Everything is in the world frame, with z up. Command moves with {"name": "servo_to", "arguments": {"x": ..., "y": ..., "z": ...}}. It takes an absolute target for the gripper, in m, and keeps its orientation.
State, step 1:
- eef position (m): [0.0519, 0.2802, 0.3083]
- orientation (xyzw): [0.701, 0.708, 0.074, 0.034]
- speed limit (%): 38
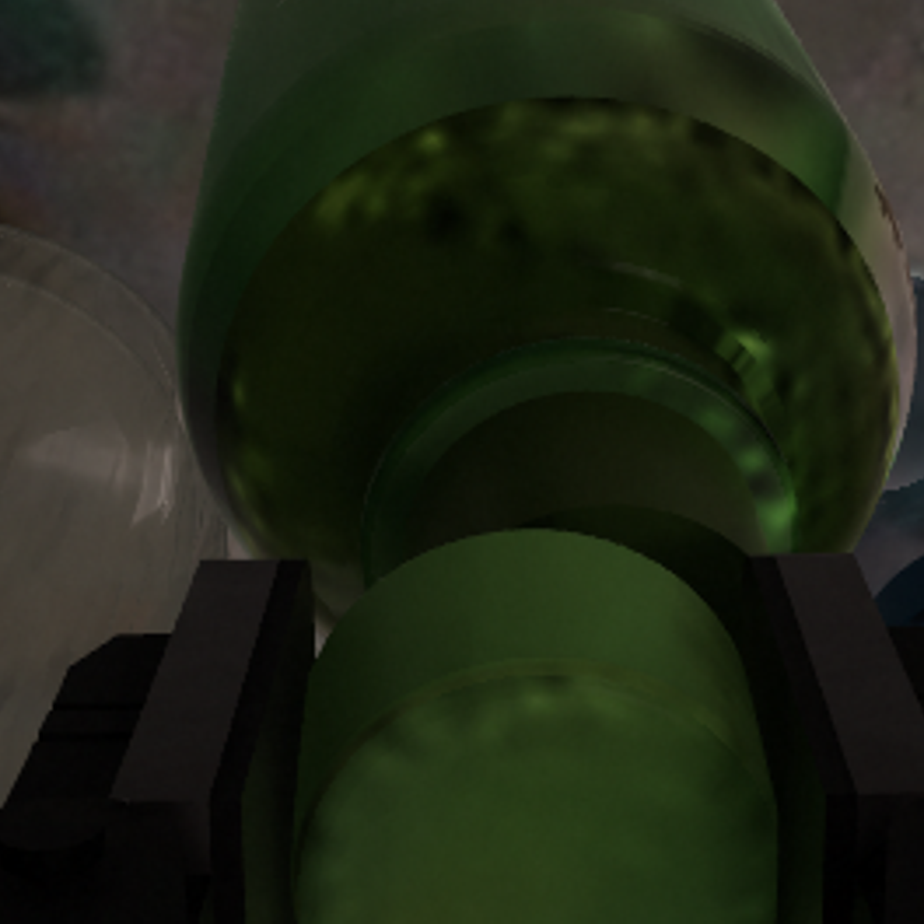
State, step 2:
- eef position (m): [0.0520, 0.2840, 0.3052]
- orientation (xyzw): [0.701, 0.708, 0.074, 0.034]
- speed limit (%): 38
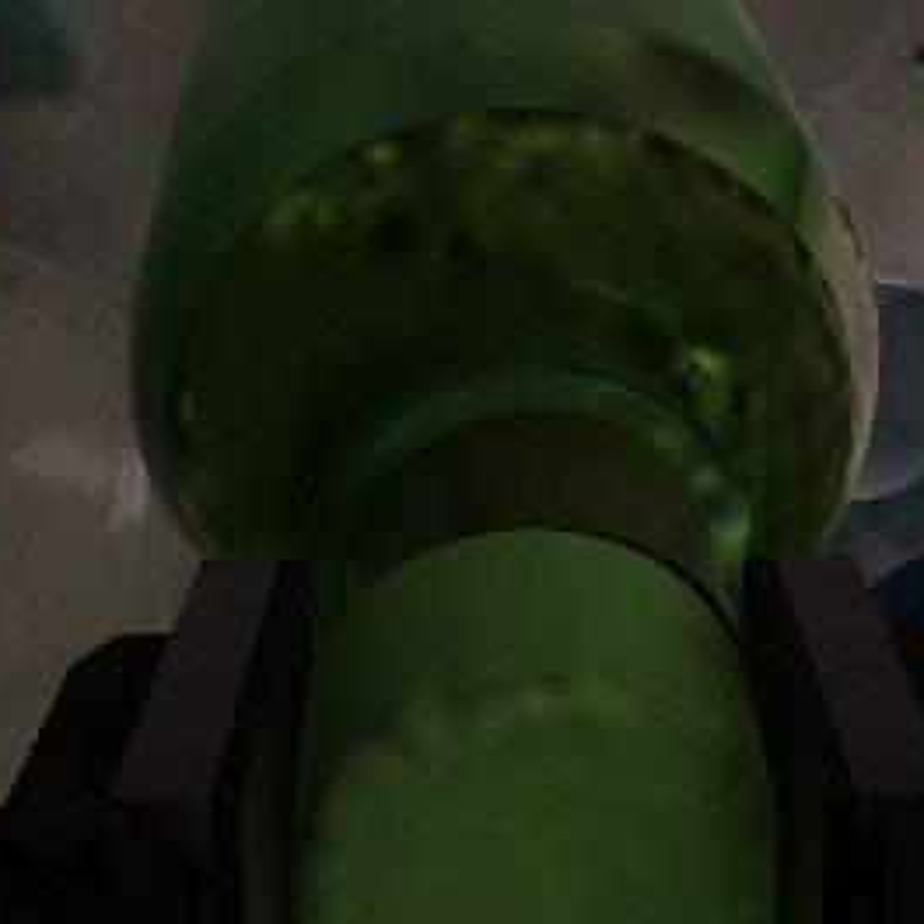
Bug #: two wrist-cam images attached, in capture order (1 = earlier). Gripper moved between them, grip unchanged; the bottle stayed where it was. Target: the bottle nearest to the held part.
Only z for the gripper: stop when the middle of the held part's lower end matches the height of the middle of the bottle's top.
{"name": "servo_to", "arguments": {"x": 0.0520, "y": 0.2840, "z": 0.3025}}

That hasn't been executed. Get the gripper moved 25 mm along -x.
{"name": "servo_to", "arguments": {"x": 0.0270, "y": 0.2840, "z": 0.3052}}
